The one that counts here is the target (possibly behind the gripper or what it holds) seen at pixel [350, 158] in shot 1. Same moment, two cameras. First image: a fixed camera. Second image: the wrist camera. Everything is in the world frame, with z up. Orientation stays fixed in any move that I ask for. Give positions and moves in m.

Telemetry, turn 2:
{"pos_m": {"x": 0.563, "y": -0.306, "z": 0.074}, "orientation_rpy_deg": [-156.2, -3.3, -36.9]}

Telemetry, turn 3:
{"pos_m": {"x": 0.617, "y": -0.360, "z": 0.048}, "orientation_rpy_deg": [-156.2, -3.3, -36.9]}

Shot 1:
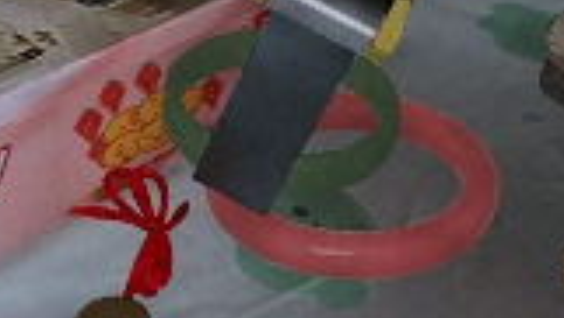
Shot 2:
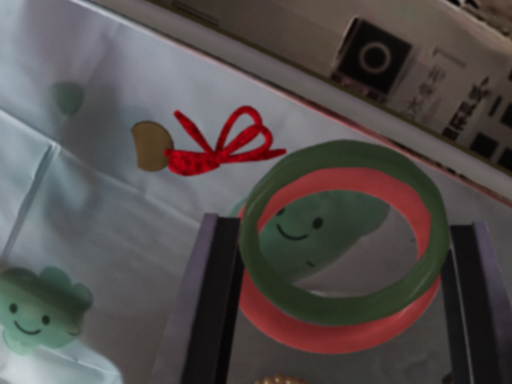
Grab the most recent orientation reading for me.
[-156.2, -3.3, -36.9]

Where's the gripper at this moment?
{"x": 0.617, "y": -0.360, "z": 0.048}
